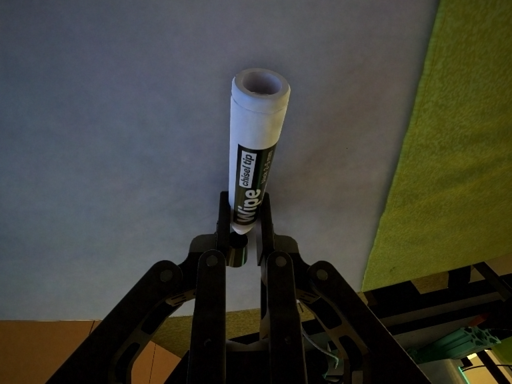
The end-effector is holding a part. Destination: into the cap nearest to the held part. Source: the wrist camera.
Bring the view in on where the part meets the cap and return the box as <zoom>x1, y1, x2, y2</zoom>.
<zoom>200, 170, 300, 270</zoom>
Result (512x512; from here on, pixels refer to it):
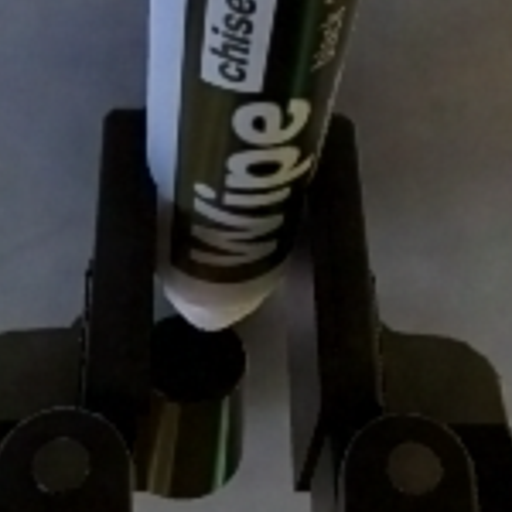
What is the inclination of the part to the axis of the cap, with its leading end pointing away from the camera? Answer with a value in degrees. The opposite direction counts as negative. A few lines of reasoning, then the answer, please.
Leading end at (211, 303)
50 mm back along its center line: (239, 103)
If it were straight, that would be at (249, 5)
The difference has a component of 81.0 px toward the camera
At about 5.56 px/mm, that's 81.0 / 5.56 = 14.6 mm
Its rear end leans asin(14.6 / 50) = 17° that way, so its leading end points away from the camera
Answer: 17
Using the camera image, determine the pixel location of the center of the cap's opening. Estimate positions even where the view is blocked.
(191, 355)
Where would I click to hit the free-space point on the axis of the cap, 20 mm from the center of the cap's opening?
(202, 262)
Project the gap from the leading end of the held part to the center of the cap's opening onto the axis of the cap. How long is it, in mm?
12.4 mm
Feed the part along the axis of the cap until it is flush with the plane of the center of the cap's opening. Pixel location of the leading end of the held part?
(204, 359)
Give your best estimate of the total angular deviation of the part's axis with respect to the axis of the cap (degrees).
17
